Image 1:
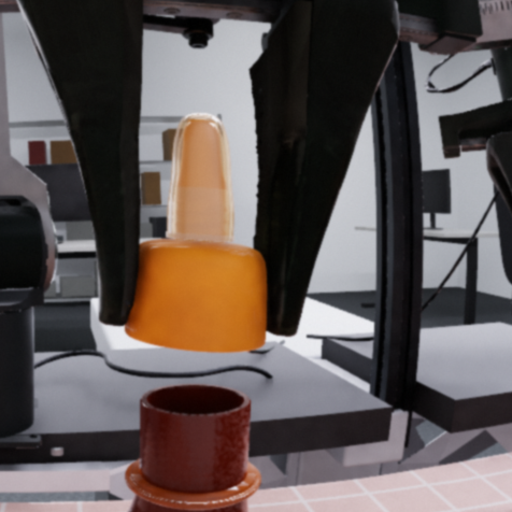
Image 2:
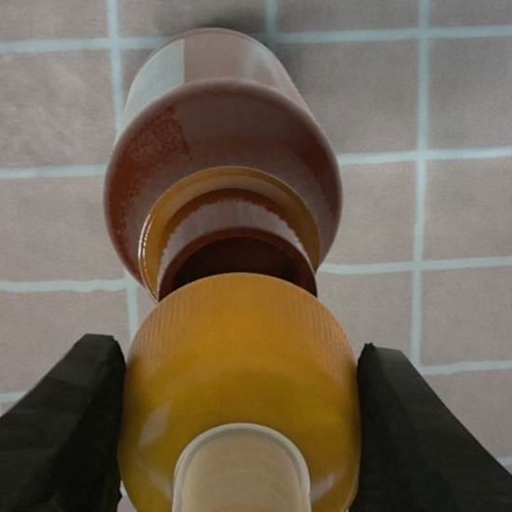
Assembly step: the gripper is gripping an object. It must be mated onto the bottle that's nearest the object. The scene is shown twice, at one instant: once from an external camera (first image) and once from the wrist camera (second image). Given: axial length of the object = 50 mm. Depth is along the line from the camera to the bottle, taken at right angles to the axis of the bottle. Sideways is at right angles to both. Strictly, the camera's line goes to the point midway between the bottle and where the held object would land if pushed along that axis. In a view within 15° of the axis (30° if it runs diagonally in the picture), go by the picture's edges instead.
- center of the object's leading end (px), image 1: [194, 337]
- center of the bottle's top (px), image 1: [195, 398]
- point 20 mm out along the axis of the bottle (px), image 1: [197, 308]
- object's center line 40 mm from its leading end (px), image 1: [205, 156]
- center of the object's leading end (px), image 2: [241, 376]
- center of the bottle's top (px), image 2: [238, 302]
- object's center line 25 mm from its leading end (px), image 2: [237, 497]
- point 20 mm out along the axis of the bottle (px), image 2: [247, 370]
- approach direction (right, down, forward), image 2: [-0.09, -0.26, 0.96]
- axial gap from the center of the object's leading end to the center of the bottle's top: 12.6 mm
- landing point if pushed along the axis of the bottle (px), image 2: [235, 333]
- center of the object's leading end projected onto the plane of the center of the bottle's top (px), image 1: [193, 391]
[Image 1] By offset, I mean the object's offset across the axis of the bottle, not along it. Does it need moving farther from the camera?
No.
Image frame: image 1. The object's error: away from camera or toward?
Away from the camera.
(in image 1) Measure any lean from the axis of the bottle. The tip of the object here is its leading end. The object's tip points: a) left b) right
a
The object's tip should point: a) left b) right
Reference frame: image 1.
b
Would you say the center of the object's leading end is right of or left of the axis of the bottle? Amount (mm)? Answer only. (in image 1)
left, 0.6 mm
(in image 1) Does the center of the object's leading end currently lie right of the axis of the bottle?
no
